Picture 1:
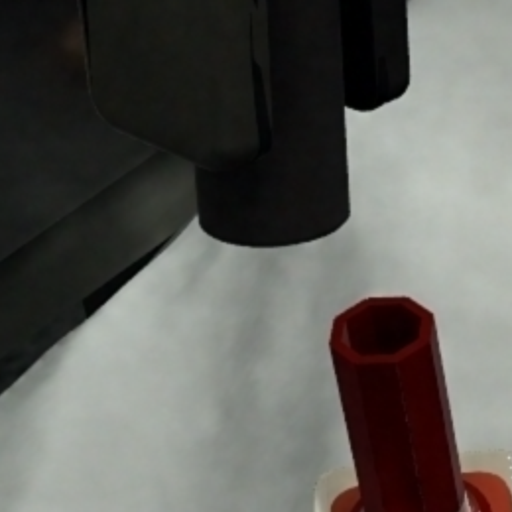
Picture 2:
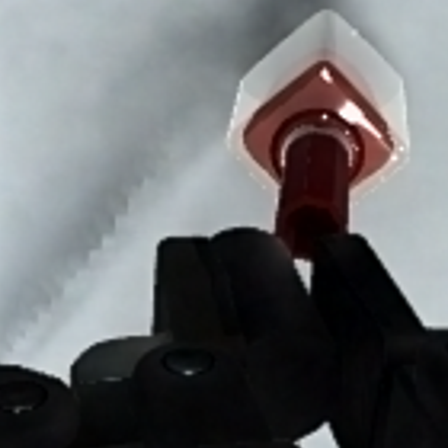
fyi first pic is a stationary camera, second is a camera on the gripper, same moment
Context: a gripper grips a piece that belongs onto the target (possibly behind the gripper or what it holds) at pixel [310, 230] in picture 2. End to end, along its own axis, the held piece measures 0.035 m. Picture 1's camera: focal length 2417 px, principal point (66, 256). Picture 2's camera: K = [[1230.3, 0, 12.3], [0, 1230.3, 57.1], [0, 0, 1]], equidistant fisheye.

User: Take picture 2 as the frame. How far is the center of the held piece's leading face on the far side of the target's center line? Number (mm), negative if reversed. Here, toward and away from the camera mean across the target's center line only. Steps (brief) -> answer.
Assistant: Picture 2: leading end at (239, 277), target at (310, 230)
Picture 1: leading end at (274, 218), target at (381, 329)
Let g be the gap along the axis, d the offset away from picture 2's camera, and s the offset to the right in picture 2
s ≈ -10.1 mm
In picture 2 it looks 8.0 mm out along the axis: 0.46 g + 0.89 d + 0.05 s = 8.0
In picture 1 it looks 14.3 mm out along the axis: 0.77 g - 0.51 d + 0.39 s = 14.3
Solving: g = 22.4 mm, d = -2.0 mm
Final answer: -2.0
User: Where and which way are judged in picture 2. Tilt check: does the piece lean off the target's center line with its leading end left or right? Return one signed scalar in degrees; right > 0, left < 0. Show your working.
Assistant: Leading end at (239, 277)
30 mm back along its center line: (275, 373)
If it were straight, that would be at (216, 390)
The difference has a component of 55.7 px right
At about 7.7 px/mm, that's 55.7 / 7.7 = 7.2 mm
Its rear end leans asin(7.2 / 30) = 14° that way, so its leading end points left
Final answer: -14
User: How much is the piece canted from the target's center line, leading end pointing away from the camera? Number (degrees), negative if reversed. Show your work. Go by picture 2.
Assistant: Leading end at (239, 277)
30 mm back along its center line: (275, 373)
If it were straight, that would be at (216, 390)
The difference has a component of 20.8 px closer to the camera
At about 6.33 px/mm, that's 20.8 / 6.33 = 3.3 mm
Its rear end leans asin(3.3 / 30) = 6° that way, so its leading end points farther from the camera
Final answer: 6
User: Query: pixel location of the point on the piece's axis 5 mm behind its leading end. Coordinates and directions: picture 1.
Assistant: (271, 176)
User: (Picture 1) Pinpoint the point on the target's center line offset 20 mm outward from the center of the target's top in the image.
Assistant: (355, 194)
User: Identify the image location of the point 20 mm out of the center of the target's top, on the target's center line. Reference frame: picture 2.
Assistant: (304, 290)
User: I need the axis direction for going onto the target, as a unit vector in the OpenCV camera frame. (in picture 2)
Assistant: [0.26, -0.33, 0.91]
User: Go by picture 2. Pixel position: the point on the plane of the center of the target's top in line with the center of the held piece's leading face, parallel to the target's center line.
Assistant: (252, 211)
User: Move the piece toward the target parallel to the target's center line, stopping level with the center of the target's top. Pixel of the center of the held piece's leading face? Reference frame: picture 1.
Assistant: (307, 368)
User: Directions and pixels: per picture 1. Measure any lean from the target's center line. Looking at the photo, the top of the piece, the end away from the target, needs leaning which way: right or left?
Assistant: left
